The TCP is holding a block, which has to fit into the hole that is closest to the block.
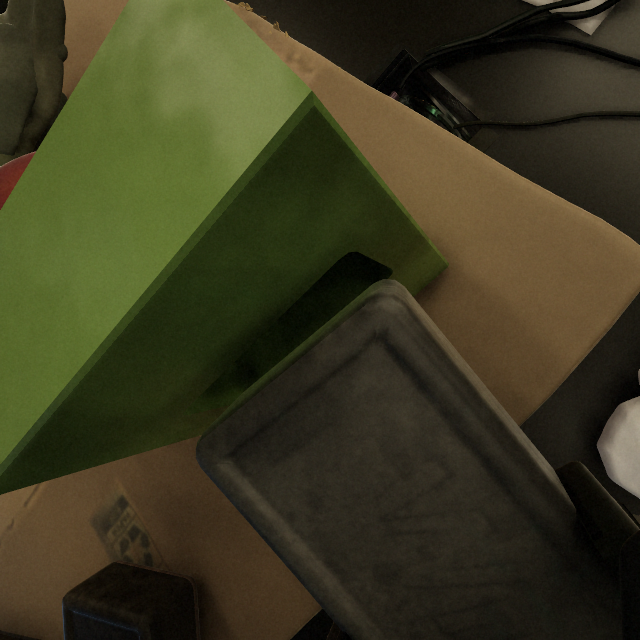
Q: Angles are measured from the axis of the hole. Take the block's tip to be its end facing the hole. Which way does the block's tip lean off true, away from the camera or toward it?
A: Toward
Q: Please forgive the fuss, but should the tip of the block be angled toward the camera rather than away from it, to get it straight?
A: No
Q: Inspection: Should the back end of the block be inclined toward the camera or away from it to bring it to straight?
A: The back end should be inclined 21° toward the camera.
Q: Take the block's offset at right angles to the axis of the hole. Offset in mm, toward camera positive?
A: 11.0 mm
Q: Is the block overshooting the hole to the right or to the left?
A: left
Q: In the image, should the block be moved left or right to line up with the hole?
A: Right
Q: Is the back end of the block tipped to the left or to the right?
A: right
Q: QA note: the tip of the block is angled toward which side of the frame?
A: Left
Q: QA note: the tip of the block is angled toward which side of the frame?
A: Left
